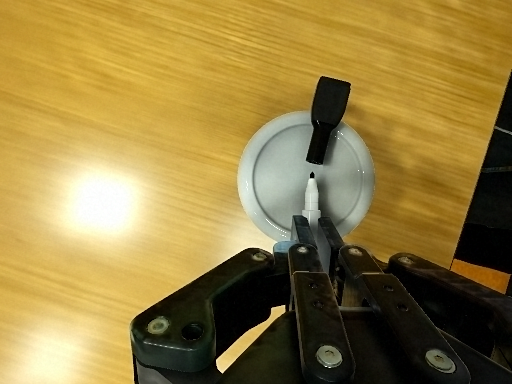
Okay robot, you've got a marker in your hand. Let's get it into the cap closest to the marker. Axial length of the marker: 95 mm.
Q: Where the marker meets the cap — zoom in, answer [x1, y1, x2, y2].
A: [260, 140, 360, 240]
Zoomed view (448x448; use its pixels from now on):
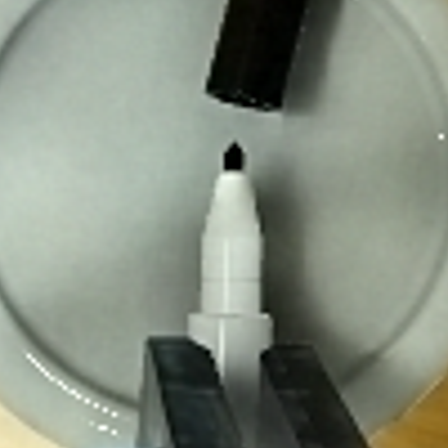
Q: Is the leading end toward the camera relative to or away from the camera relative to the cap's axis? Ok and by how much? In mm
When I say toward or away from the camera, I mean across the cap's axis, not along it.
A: Can't tell exactly from this view: somewhere between 16.0 mm toward and 2.0 mm away. I'd look again from closer, or from another side.
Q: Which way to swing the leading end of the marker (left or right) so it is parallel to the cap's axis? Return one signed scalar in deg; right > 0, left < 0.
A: 13
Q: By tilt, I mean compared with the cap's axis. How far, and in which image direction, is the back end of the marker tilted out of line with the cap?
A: 13° to the right
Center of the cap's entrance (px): (242, 102)
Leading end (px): (234, 140)
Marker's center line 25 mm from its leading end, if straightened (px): (183, 339)
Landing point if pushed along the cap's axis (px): (245, 97)
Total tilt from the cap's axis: 13 degrees
